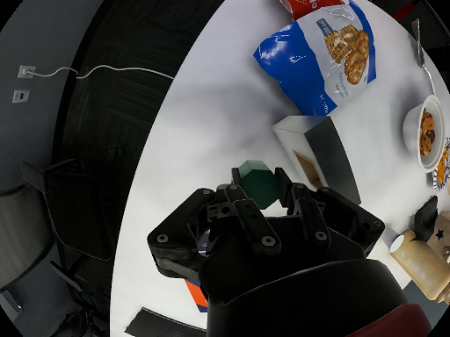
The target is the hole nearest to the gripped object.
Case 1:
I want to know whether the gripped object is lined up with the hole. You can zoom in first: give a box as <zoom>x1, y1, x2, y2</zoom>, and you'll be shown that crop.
<zoom>190, 110, 370, 290</zoom>
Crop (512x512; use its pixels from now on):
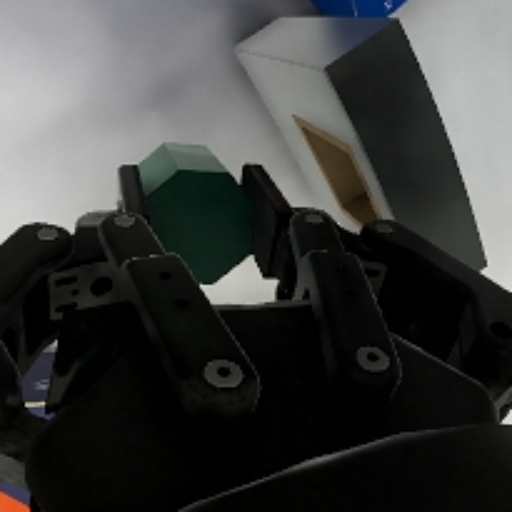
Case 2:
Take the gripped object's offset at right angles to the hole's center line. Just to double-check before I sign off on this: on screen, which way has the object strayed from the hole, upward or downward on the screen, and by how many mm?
Upward, 25.5 mm
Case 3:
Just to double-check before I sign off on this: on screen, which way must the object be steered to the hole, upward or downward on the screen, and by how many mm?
Downward, 25.5 mm
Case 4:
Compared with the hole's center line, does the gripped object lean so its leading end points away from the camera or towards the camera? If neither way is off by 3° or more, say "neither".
neither
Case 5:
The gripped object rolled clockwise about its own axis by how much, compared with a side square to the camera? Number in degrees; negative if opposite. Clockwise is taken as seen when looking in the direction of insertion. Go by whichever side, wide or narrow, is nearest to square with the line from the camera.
+21
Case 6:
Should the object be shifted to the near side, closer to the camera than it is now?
No
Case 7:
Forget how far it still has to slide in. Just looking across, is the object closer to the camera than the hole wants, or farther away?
closer
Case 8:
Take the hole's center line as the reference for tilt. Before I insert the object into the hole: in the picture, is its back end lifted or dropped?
Dropped
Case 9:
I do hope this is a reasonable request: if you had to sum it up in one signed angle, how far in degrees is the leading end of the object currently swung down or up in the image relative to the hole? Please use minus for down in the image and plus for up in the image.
+7°
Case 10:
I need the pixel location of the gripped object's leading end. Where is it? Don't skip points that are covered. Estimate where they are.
x=229, y=174
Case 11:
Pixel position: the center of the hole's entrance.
x=345, y=184
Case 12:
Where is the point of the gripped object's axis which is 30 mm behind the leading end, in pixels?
x=161, y=230
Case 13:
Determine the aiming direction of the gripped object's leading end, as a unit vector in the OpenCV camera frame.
[0.75, -0.64, -0.17]
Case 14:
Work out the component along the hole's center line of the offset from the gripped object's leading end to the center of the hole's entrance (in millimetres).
36.0 mm
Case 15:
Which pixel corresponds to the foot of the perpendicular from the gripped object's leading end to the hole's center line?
x=266, y=236
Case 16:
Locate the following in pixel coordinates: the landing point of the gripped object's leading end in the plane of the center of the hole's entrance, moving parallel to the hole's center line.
x=317, y=116
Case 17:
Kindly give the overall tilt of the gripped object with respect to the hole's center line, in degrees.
7°
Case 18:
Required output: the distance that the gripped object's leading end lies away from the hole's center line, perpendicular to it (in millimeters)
33.4 mm
